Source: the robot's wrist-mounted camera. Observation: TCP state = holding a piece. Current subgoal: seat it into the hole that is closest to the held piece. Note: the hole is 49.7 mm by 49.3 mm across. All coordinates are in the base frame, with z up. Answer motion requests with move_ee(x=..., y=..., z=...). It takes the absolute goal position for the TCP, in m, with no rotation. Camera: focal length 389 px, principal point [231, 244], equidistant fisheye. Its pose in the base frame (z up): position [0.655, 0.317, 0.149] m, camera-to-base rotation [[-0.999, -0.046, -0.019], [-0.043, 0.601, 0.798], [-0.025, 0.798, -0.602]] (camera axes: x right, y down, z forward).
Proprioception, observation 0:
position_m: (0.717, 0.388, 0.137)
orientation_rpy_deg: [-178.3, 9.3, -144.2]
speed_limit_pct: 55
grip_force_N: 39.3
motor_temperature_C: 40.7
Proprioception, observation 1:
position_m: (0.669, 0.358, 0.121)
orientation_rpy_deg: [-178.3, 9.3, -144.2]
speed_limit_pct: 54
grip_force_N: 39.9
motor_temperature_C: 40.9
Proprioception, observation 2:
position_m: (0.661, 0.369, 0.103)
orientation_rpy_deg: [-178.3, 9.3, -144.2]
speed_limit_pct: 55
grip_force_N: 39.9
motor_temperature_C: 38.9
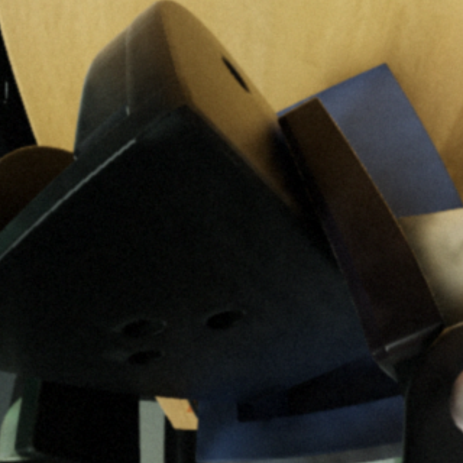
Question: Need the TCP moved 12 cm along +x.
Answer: move_ee(x=0.781, y=0.369, z=0.103)
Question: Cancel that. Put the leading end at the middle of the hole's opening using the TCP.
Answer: move_ee(x=0.655, y=0.371, z=0.108)
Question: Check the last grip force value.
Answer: 39.9 N
